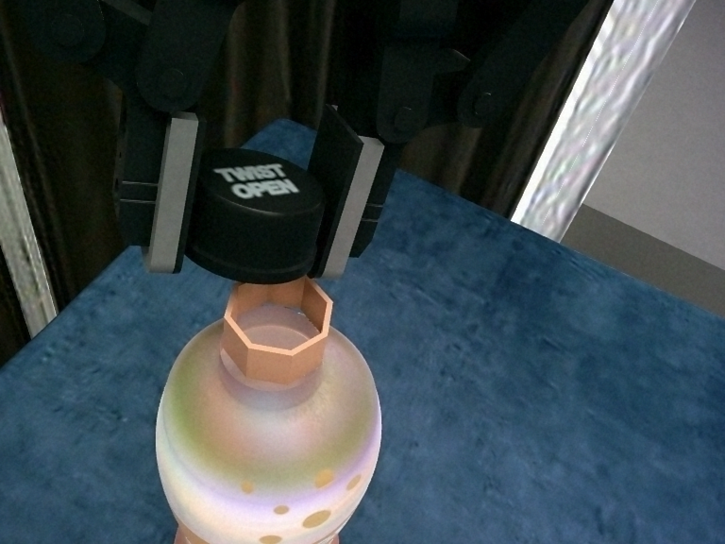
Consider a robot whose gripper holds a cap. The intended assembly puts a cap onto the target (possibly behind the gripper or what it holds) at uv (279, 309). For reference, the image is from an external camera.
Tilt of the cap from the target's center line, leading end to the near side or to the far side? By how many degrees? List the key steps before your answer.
If it were straight, the cap would be seen about 42° from end-on
It's seen about 59° from end-on
Its back end leans 59 - 42 = 17° to the far side, so its leading end points to the near side
=> Near side, 17°
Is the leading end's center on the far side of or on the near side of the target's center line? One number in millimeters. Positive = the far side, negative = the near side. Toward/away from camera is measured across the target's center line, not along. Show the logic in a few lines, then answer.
Leading end at [246, 243], target at [279, 309]
Gap along the axis ≈ 16.9 mm
Pushed straight on, it lands at [243, 287]
Its miss has a component of 18.0 px to the far side
Scale that way ≈ 3.18 px/mm
Offset = 18.0 / 3.18 = 5.7 mm
=> 5.7
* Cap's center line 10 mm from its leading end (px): [255, 206]
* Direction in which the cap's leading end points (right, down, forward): [-0.29, 0.81, 0.51]
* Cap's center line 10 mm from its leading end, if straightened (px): [247, 213]
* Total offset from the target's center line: 11.1 mm
